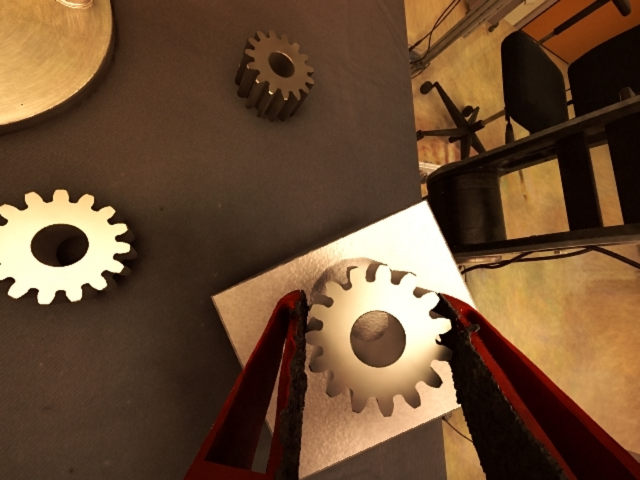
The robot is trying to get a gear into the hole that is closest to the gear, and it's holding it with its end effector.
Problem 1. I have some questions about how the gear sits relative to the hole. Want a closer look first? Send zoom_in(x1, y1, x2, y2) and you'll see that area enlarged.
zoom_in(240, 230, 440, 430)
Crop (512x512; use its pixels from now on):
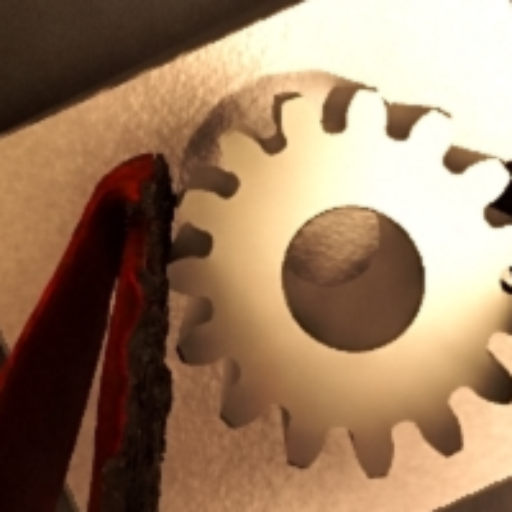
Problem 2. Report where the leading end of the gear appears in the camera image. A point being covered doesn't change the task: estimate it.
(326, 232)
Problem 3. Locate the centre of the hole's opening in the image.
(304, 198)
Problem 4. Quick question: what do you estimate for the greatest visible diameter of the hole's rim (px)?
259
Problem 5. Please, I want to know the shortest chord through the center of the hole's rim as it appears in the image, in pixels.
255
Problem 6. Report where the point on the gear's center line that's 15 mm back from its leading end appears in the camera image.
(340, 256)
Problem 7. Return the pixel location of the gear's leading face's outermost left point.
(181, 230)
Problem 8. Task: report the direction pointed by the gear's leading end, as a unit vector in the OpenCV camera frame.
[0.05, 0.09, 0.99]
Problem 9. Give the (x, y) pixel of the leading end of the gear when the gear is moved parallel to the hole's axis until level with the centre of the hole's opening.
(306, 198)
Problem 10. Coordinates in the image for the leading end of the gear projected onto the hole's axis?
(324, 231)
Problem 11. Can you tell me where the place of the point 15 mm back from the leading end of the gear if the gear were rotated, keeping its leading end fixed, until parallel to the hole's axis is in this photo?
(346, 264)
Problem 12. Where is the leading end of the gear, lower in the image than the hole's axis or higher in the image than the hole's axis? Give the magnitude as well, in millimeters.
0.0 mm
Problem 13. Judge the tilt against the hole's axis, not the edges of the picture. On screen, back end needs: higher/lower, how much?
Lower, 4°
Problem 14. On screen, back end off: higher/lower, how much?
Higher, 4°
